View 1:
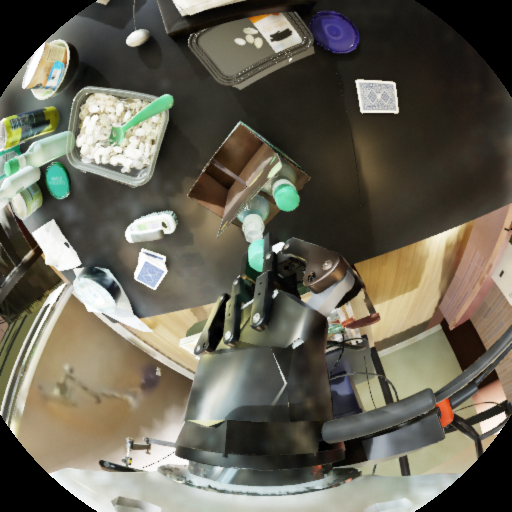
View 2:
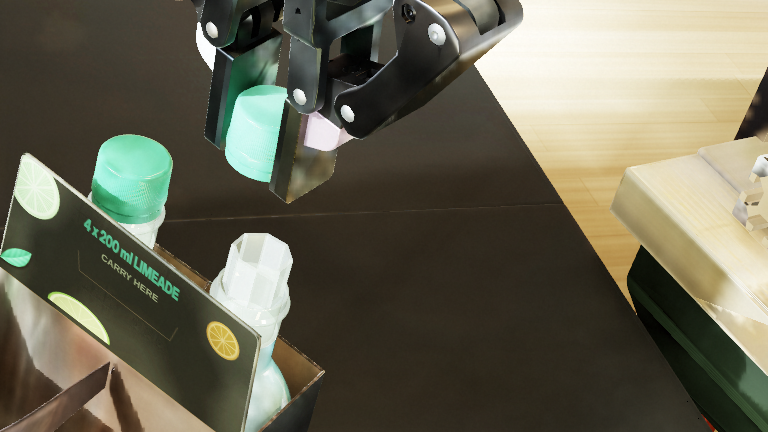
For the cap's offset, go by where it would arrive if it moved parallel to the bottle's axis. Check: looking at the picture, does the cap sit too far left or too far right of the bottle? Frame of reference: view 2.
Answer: Too far left

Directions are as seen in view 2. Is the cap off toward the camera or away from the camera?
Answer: away from the camera

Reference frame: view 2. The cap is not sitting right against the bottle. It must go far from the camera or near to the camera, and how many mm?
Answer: Near to the camera, by 4.9 mm.
